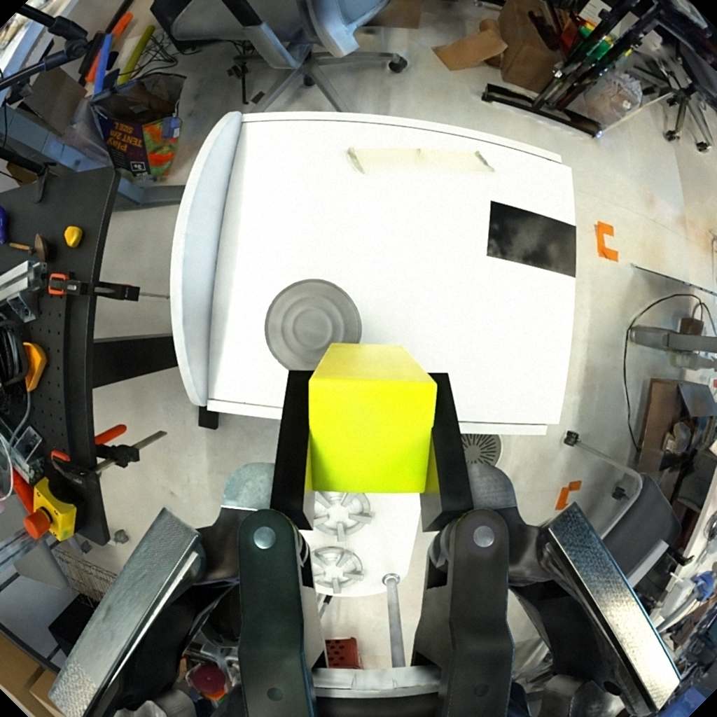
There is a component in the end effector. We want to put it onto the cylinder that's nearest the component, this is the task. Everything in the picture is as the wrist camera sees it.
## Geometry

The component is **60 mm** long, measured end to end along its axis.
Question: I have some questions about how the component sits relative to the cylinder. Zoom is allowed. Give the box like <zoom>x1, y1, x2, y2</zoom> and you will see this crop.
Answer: <zoom>210, 240, 520, 550</zoom>
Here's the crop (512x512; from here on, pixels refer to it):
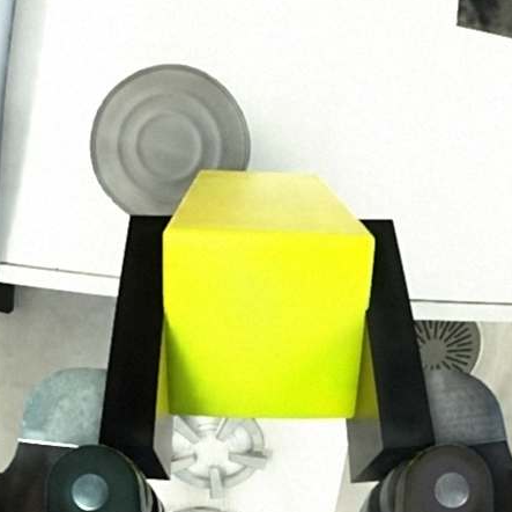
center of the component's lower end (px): (257, 231)
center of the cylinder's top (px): (166, 148)
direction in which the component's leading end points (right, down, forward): [0.00, -0.18, 0.98]
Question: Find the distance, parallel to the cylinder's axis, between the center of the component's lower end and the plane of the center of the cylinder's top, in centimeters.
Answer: Unclear when looking along the axis: roughly 0.70 to 2.30 cm. A side view would help.
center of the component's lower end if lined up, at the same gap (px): (160, 149)
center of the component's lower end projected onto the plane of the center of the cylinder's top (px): (255, 223)
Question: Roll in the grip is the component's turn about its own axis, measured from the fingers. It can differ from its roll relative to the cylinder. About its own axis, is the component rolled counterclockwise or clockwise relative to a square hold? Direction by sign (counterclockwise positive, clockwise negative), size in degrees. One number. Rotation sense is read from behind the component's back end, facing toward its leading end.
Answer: -1.2
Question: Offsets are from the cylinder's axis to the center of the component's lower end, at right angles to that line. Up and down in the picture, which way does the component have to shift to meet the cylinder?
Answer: Up
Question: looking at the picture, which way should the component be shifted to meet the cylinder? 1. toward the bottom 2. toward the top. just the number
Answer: 2
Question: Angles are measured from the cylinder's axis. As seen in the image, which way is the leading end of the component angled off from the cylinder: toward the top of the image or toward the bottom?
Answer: top
